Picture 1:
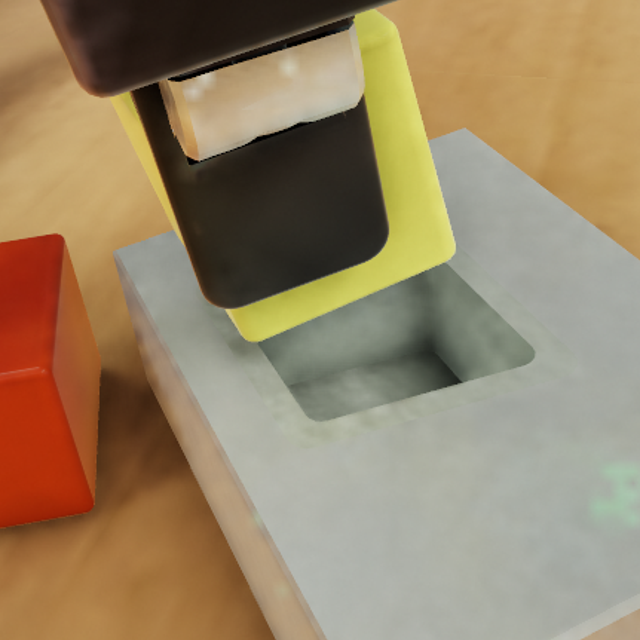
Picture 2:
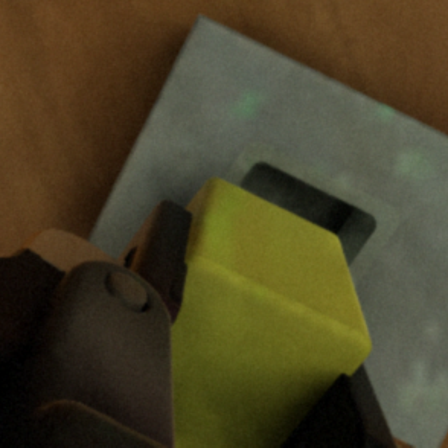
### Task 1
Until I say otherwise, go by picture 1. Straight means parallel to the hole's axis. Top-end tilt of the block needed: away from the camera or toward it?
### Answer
The top end needs tilting 6° away from the camera.
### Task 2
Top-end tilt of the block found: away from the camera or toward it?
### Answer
The top end is tilted 6° toward the camera.
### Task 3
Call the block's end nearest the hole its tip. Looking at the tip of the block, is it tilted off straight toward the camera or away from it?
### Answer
Away
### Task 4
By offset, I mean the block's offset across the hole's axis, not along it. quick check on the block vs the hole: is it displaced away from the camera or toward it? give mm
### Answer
away from the camera, 6.4 mm
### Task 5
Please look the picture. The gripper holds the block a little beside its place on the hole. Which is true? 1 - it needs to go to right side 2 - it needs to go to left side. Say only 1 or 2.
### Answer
1
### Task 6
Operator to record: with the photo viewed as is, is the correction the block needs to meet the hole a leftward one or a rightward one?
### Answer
Rightward
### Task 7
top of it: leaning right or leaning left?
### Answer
left
